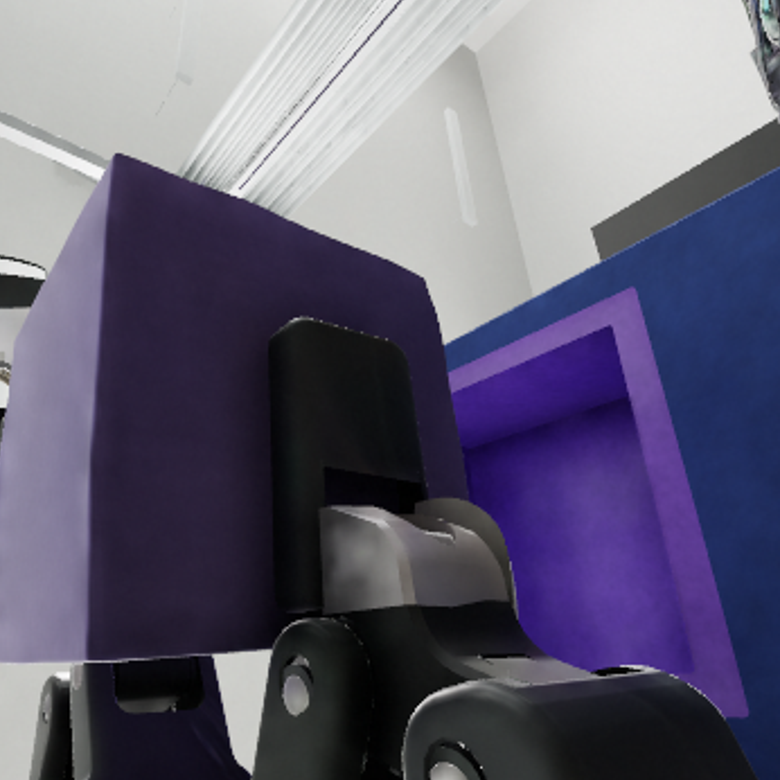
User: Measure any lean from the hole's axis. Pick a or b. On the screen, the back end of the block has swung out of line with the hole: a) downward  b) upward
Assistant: a
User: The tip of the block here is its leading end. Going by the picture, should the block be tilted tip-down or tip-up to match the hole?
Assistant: tip-down
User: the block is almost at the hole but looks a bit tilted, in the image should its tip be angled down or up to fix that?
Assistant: its tip should be angled down.
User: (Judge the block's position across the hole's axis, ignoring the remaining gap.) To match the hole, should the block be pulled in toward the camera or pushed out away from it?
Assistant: Pulled in
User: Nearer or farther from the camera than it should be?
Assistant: farther
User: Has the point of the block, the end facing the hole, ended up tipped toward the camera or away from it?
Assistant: Away from it
